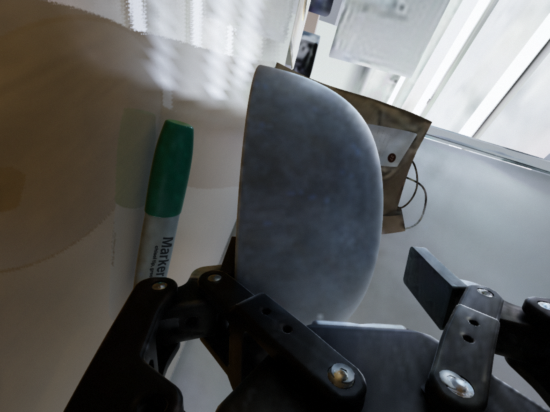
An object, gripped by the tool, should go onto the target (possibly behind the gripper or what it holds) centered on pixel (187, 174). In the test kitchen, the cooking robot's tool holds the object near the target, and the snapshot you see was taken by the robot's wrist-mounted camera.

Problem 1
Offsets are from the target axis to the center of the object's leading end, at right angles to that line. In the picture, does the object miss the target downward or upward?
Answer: It misses downward in the picture.

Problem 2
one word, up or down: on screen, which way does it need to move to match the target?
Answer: up

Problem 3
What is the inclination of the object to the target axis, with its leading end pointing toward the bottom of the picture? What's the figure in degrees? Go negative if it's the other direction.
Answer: 13

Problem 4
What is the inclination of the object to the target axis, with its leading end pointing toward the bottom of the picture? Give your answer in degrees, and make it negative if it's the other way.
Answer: 13

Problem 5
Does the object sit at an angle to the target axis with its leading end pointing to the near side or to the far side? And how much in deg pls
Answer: 0 degrees

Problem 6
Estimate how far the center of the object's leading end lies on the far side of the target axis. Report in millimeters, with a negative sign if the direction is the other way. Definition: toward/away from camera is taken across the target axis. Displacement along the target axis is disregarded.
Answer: 28.0

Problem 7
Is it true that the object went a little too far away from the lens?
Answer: Yes
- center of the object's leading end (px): [253, 210]
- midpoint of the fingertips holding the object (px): [322, 249]
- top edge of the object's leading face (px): [262, 79]
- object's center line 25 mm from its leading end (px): [290, 212]
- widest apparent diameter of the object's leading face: 292 px
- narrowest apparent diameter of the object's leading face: 24 px
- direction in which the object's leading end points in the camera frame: [-1.00, -0.07, 0.00]
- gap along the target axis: 40.2 mm
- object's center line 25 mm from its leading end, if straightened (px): [289, 220]
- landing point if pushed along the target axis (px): [195, 192]
